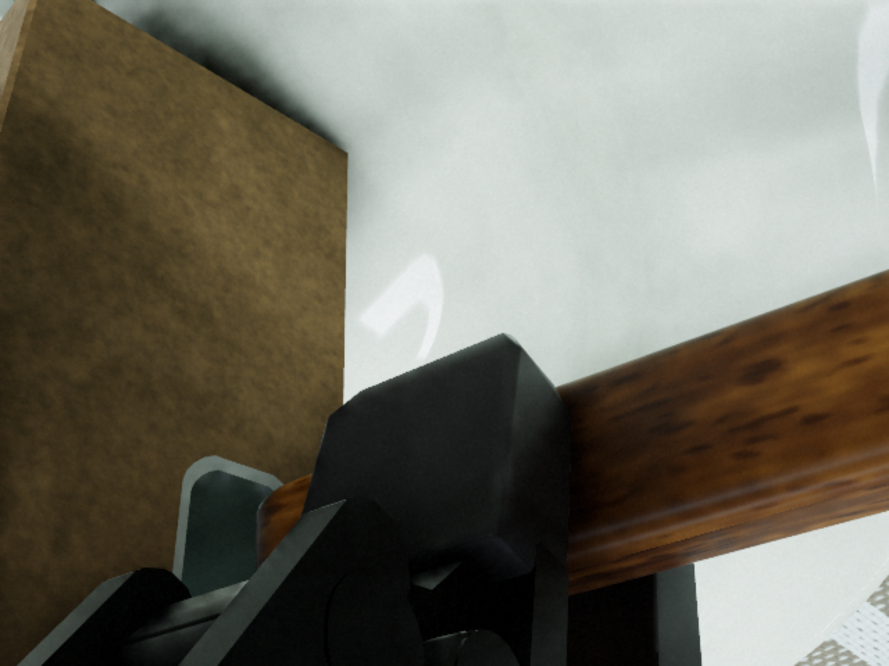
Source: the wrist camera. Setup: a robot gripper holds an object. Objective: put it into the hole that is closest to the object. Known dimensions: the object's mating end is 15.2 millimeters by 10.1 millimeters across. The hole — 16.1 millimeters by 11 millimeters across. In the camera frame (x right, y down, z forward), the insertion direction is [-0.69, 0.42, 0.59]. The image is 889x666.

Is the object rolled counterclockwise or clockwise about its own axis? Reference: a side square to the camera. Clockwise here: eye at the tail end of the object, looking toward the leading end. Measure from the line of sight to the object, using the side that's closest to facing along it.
clockwise
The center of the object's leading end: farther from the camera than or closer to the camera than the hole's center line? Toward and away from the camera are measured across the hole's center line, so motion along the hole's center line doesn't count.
farther
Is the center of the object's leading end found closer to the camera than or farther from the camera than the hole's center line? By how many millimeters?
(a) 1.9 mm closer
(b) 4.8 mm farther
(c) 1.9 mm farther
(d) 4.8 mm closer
c
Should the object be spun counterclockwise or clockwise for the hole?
Clockwise
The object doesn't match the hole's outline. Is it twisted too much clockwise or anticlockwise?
anticlockwise
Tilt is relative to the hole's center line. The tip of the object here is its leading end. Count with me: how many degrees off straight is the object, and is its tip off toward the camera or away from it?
8 degrees, toward the camera.
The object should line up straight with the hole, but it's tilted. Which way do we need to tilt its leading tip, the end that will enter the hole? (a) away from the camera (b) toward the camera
a
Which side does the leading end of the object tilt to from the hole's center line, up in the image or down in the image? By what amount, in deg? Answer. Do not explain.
up, 7°
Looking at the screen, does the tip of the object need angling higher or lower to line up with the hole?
Lower
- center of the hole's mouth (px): (237, 558)
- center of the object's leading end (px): (276, 579)
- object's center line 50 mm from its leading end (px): (809, 416)
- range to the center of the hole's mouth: 9.8 cm
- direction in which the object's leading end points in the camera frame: [-0.81, 0.34, 0.49]
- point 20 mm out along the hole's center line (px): (381, 484)
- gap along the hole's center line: 1.3 mm
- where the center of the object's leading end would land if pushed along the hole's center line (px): (267, 583)
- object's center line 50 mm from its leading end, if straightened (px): (745, 354)
